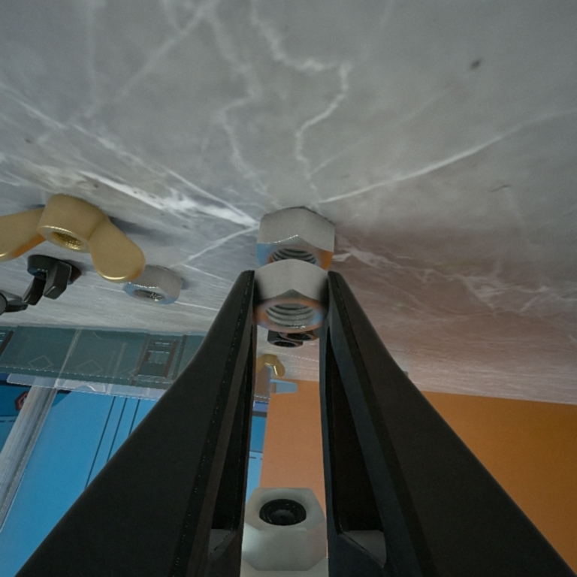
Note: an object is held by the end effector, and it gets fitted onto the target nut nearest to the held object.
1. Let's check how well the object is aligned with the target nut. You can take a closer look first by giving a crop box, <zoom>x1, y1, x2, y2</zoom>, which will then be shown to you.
<zoom>200, 200, 360, 360</zoom>
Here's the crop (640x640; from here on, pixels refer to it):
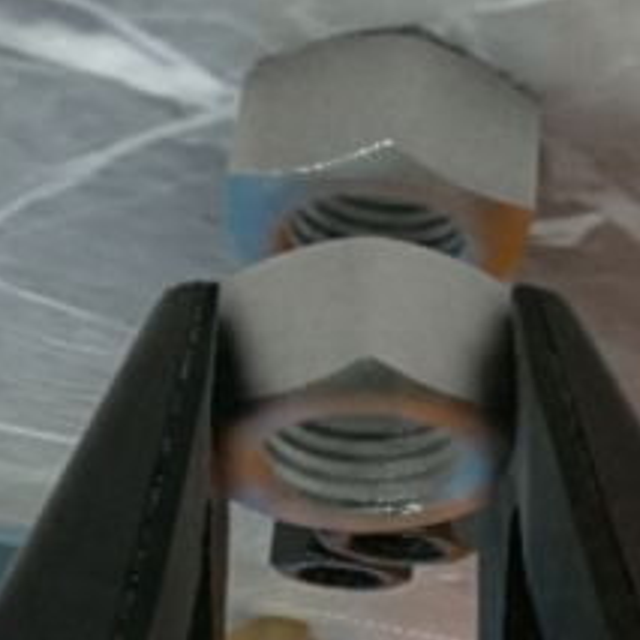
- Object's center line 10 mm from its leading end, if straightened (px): [350, 450]
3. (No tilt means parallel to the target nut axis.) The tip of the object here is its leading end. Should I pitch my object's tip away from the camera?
No.
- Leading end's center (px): [362, 329]
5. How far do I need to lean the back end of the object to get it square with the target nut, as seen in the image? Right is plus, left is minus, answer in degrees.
-5°
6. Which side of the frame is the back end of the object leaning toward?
Right
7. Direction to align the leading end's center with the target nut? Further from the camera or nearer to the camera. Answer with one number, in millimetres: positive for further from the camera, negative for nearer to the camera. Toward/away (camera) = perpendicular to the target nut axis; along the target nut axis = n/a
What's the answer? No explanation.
-0.2
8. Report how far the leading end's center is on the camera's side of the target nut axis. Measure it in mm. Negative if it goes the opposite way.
-0.2
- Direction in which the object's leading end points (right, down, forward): [0.01, -0.84, 0.54]
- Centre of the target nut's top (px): [373, 251]
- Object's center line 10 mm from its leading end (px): [362, 443]
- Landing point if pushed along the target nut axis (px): [371, 252]
